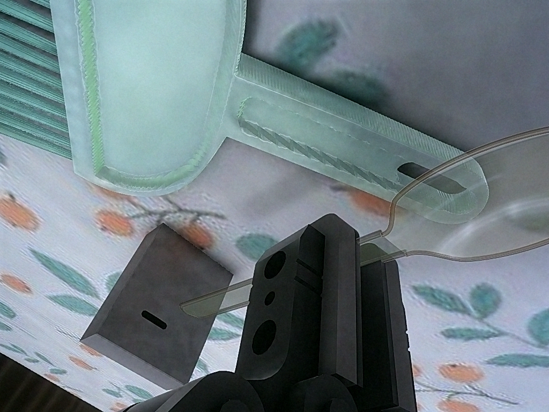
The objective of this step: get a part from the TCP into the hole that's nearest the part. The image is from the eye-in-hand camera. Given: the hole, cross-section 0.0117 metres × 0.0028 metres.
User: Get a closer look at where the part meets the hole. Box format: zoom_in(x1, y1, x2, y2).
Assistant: zoom_in(100, 230, 260, 390)
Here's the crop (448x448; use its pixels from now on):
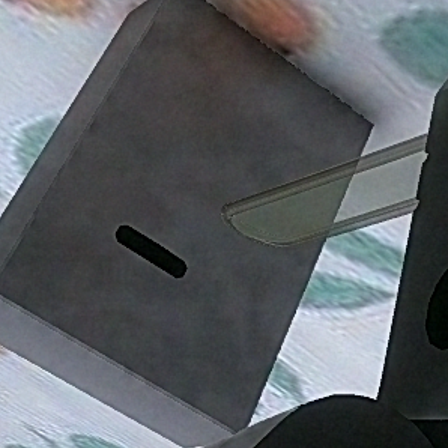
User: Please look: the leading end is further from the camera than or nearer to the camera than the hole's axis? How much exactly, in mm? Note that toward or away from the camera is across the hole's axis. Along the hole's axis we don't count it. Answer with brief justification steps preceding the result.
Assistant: Leading end at [243, 232], hole at [151, 251]
Gap along the axis ≈ 26.4 mm
Pushed straight in, it lands at [146, 269]
Its miss has a component of 10.8 px nearer to the camera
Scale that way ≈ 6.75 px/mm
Offset = 10.8 / 6.75 = 1.6 mm
Final answer: Nearer, 1.6 mm
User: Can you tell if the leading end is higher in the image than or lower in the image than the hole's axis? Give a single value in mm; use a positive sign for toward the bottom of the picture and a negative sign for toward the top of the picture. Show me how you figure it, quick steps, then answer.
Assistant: Leading end at [243, 232], hole at [151, 251]
Gap along the axis ≈ 26.4 mm
Pushed straight in, it lands at [146, 269]
Its miss has a component of 15.0 px toward the bottom of the picture
Scale that way ≈ 7.24 px/mm
Offset = 15.0 / 7.24 = 2.1 mm
Final answer: 2.1
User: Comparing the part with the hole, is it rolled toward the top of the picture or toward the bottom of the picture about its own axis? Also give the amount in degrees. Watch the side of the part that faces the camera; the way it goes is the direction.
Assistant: Down, 6°
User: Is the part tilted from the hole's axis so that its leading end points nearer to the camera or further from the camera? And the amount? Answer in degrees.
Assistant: 0°
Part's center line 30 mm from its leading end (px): [385, 181]
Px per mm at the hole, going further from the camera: 6.7
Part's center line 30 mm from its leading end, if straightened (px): [384, 176]
